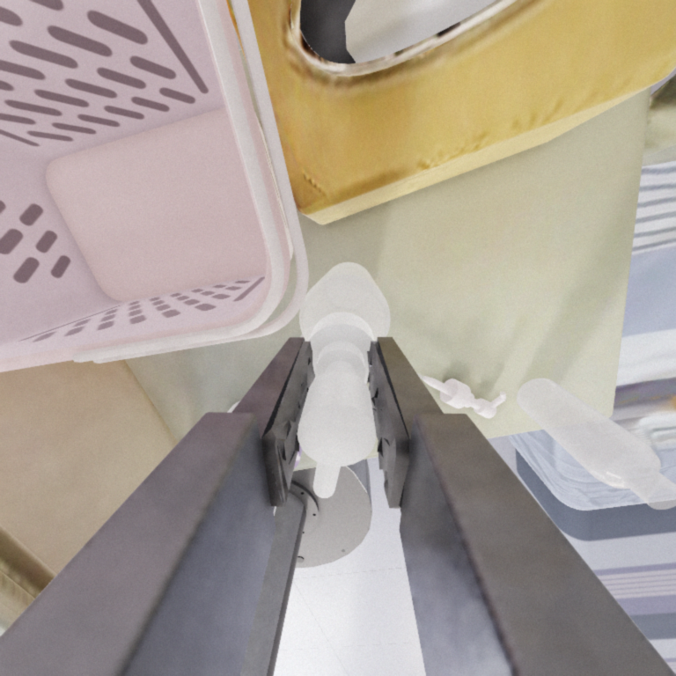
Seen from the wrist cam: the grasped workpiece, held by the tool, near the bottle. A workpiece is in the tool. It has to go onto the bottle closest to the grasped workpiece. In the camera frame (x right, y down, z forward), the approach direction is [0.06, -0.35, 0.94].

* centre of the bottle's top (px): x=343, y=329
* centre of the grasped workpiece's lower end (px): x=342, y=342
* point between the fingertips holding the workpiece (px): x=340, y=362
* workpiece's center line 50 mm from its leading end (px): x=334, y=441
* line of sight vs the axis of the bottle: 18°
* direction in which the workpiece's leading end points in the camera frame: [0.05, -0.38, 0.92]
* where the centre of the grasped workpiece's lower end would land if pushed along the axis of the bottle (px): x=343, y=329
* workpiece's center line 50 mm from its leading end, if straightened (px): x=332, y=434
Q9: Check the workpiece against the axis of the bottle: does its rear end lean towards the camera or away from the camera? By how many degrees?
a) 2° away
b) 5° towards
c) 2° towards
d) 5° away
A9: a
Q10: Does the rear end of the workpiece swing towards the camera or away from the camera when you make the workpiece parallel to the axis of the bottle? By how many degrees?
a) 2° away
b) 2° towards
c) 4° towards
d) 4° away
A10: b
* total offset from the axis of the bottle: 0.4 mm
